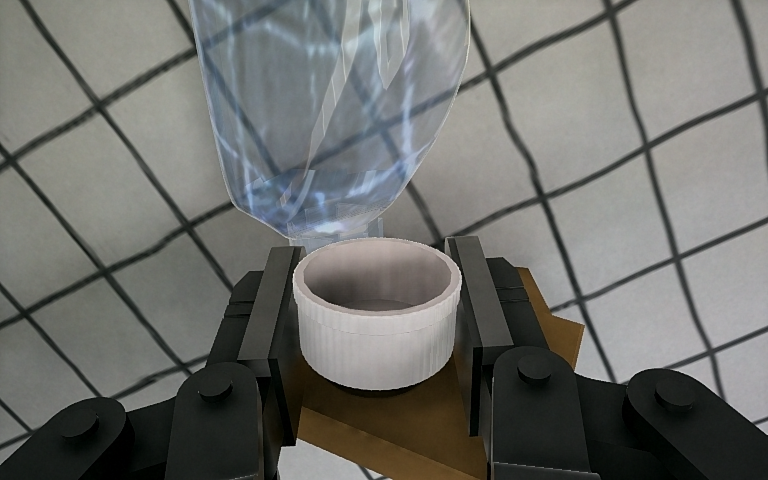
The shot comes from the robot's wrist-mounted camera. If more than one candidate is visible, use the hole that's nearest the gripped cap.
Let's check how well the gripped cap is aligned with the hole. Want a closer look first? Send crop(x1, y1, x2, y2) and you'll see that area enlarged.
crop(250, 160, 570, 480)
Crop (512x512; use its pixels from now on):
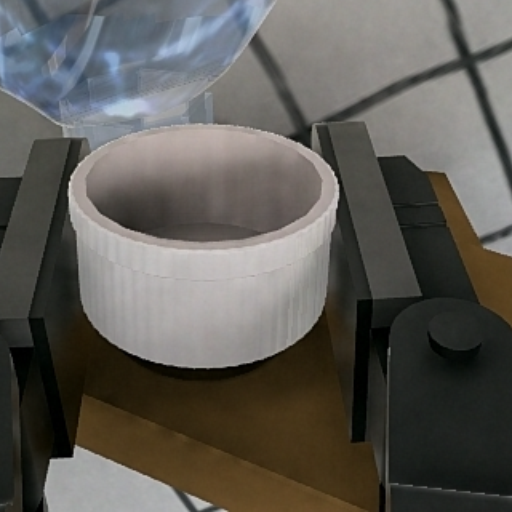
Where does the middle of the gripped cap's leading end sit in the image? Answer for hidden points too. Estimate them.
[203, 293]
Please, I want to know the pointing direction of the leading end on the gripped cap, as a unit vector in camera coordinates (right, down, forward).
[-0.01, 0.91, 0.42]
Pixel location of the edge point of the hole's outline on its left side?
[101, 296]
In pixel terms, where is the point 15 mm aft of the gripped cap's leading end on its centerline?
[203, 189]
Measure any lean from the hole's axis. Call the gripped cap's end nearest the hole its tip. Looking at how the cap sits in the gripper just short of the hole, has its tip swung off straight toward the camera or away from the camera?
Its tip has swung 14° toward the camera.
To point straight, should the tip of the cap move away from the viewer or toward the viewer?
away
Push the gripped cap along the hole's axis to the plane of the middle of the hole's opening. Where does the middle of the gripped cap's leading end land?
[202, 400]
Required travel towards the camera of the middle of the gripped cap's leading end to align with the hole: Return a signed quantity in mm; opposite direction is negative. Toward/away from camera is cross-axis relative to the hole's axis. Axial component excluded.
-19.2
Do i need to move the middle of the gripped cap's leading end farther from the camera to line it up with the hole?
yes
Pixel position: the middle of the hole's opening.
[201, 297]
